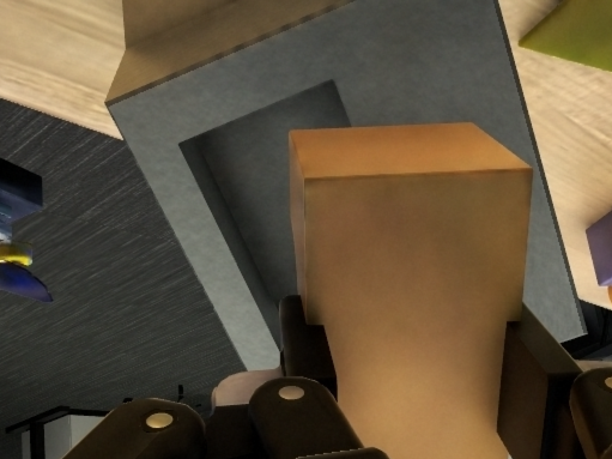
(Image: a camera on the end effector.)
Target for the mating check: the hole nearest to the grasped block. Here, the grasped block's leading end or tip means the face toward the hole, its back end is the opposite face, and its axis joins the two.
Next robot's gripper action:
Tilt the grasped block's back end 3° to the left and 8° away from the viewer, pivoting on its leading end. Twist it 21° anticlockwise, as seen from its back end. Move the grasped block 12.0 mm to the left and 2.0 mm away from the viewer. Then slide it straight in.

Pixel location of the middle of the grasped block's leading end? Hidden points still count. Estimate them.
[375, 295]

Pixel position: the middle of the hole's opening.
[313, 247]

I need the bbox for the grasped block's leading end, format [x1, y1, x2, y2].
[287, 120, 471, 446]

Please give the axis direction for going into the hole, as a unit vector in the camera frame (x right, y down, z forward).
[-0.02, -0.51, 0.86]

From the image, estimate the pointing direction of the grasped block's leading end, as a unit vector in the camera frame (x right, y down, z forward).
[-0.04, -0.38, 0.92]

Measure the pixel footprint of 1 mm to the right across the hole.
4.0

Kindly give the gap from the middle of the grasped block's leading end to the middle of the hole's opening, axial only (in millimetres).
31.8 mm

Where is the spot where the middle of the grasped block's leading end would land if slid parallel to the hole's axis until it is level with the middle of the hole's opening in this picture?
[358, 230]

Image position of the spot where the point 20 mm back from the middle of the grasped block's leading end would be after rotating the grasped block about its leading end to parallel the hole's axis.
[390, 347]

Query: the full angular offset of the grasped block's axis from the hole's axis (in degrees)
8°
